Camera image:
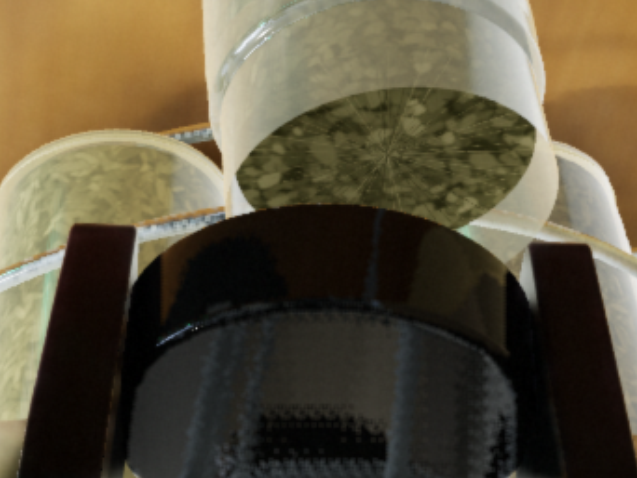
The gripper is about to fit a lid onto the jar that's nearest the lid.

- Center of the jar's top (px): (387, 153)
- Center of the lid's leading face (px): (329, 333)
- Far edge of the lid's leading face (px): (346, 443)
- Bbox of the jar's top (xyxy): [235, 47, 534, 248]
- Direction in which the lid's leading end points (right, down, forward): [-0.05, -0.68, 0.73]
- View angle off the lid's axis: 55 degrees
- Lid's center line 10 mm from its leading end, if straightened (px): (337, 411)
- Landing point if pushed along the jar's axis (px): (312, 173)
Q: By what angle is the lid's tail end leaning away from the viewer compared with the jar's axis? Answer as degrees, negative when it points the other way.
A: -1
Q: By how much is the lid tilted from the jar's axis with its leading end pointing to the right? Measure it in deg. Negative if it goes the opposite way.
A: +6
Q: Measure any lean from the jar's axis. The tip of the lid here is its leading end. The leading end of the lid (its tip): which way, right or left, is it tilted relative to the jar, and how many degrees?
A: Right, 6°
